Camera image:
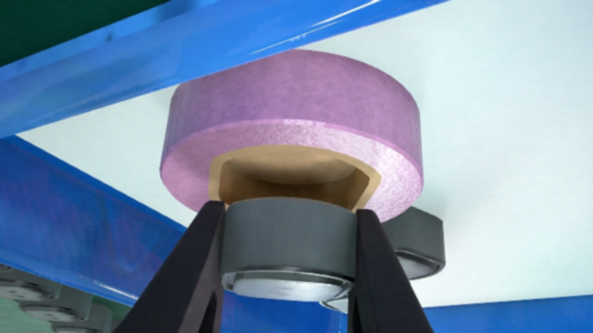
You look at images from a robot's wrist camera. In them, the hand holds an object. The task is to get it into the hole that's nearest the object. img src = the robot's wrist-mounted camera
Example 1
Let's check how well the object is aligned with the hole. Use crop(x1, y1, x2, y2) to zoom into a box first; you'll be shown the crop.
crop(160, 53, 440, 333)
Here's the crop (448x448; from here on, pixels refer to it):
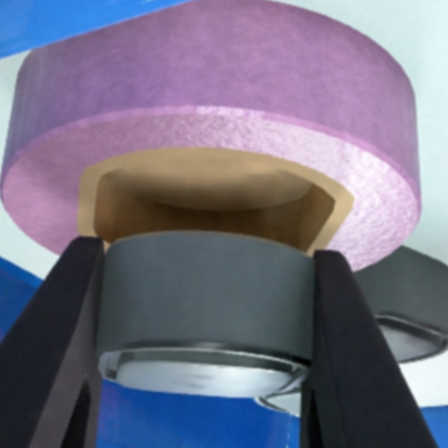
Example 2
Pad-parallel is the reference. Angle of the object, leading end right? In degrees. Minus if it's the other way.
0
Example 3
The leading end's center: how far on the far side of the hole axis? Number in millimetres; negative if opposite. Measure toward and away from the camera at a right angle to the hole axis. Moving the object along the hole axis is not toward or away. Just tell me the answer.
2.7
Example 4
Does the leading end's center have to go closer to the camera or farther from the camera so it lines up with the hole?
closer
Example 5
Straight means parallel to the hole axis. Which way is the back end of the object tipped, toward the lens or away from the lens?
Away from the lens
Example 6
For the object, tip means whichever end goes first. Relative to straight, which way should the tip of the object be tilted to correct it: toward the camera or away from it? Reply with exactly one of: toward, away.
away
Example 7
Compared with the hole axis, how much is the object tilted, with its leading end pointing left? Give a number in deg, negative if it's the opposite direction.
0
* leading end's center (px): (207,264)
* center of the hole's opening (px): (209,218)
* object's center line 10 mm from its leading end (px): (202,348)
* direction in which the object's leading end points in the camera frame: [0.05, -0.93, 0.38]
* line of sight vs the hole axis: 65 degrees
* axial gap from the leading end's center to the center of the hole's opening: 4.7 mm
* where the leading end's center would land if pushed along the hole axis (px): (209,228)
